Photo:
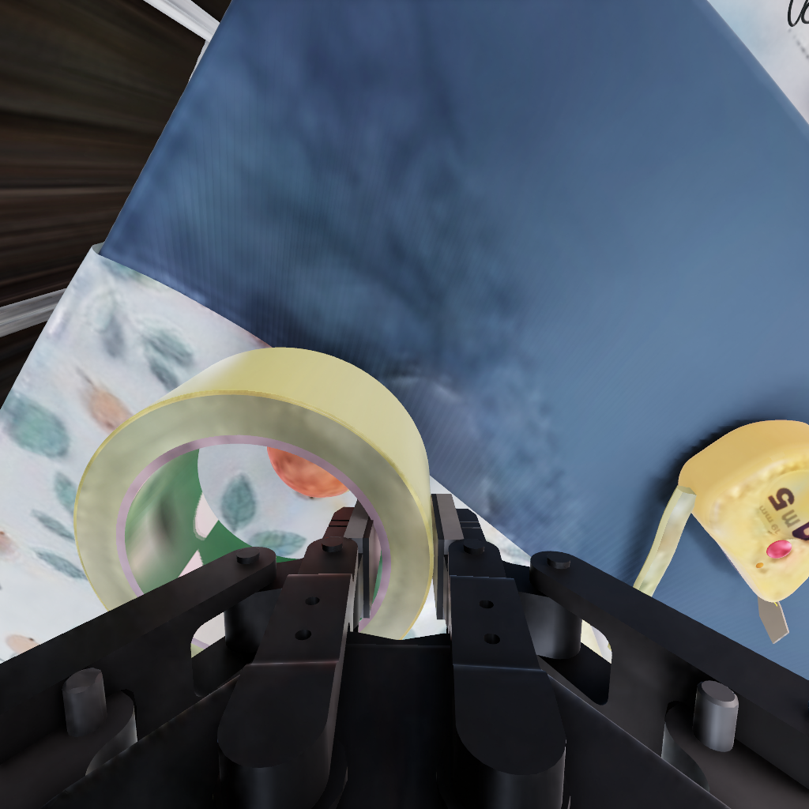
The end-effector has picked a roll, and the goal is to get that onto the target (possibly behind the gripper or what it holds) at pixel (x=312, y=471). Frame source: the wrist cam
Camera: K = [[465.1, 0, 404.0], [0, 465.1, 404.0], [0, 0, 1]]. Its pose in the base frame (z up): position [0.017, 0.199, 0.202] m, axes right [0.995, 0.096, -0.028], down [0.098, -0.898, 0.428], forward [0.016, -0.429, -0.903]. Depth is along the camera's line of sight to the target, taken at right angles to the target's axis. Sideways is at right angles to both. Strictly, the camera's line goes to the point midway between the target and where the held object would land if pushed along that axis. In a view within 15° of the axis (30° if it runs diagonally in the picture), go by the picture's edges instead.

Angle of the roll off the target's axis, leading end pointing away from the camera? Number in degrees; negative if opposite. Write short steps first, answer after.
Leading end at [294, 479]
30 mm back along its center line: [271, 525]
If it were straight, that would be at [272, 532]
The difference has a component of 6.0 px toward the camera
At about 2.37 px/mm, that's 6.0 / 2.37 = 2.5 mm
Its back end leans asin(2.5 / 30) = 5° that way, so its leading end points away from the camera
Final answer: 5

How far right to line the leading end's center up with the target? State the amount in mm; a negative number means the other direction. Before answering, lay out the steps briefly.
Leading end at [294, 479], target at [312, 471]
Gap along the axis ≈ 6.5 mm
Pushed straight on, it lands at [298, 470]
Its miss has a component of 13.9 px left
Scale that way ≈ 2.55 px/mm
Offset = 13.9 / 2.55 = 5.5 mm
Final answer: 5.5

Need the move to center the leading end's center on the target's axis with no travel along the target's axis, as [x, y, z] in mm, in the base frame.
[5.7, -0.2, 0.0]

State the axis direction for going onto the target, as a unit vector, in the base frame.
[0.00, 0.00, -1.00]

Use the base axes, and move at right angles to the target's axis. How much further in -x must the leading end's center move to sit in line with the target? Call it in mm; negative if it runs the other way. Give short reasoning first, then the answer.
Move right ≈ 5.5 mm, along [0.95, -0.30, 0.00]
Move away from the camera ≈ -1.6 mm, along [-0.30, -0.95, 0.00]
x: 5.5 × 0.95 + -1.6 × -0.3 = 5.7 mm
Final answer: -5.7

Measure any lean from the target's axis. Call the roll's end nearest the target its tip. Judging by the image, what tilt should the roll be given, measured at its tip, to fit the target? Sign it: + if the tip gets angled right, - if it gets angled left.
-2°

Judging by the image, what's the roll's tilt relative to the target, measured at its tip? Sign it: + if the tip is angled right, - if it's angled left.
2°
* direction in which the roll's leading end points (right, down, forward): [0.02, -0.34, 0.94]
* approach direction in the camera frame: [0.03, -0.43, 0.90]
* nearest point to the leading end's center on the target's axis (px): [309, 481]
